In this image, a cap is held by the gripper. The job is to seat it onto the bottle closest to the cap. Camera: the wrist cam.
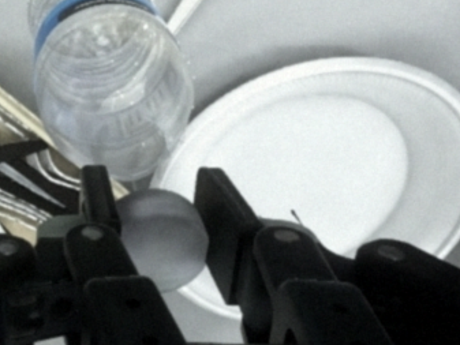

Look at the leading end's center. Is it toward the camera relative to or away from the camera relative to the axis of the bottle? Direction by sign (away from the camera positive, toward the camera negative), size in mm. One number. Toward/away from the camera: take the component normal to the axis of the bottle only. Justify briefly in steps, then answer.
Leading end at [148, 228], bottle at [132, 163]
Gap along the axis ≈ 25.7 mm
Pushed straight on, it lands at [134, 179]
Its miss has a component of 15.8 px away from the camera
Scale that way ≈ 2.57 px/mm
Offset = 15.8 / 2.57 = 6.1 mm
So: 6.1
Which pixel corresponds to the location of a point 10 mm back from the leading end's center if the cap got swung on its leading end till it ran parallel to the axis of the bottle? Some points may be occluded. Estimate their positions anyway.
[154, 251]
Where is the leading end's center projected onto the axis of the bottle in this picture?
[145, 211]
